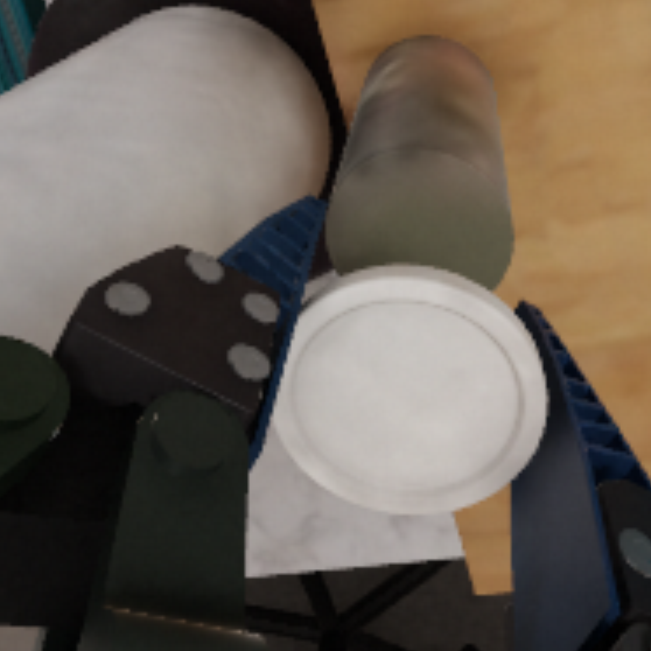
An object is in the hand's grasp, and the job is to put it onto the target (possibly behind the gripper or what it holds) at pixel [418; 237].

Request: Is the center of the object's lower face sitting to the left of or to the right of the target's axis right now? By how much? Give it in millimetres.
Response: right, 0.3 mm
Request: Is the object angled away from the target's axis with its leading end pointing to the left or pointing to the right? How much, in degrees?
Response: left, 1°
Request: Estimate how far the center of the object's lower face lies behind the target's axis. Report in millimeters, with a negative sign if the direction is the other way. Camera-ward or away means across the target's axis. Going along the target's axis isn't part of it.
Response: 3.6
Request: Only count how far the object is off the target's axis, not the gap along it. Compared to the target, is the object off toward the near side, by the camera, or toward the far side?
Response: Toward the far side, 3.6 mm.
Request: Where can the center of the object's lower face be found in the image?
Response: (407, 379)
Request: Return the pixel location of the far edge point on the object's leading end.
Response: (396, 489)
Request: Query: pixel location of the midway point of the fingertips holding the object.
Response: (414, 266)
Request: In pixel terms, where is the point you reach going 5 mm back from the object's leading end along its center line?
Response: (405, 404)
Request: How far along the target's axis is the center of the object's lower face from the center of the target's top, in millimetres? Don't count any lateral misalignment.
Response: 35.0 mm
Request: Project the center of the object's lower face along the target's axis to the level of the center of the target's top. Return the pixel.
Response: (418, 253)
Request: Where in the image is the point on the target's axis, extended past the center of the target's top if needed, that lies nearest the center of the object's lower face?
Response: (406, 360)
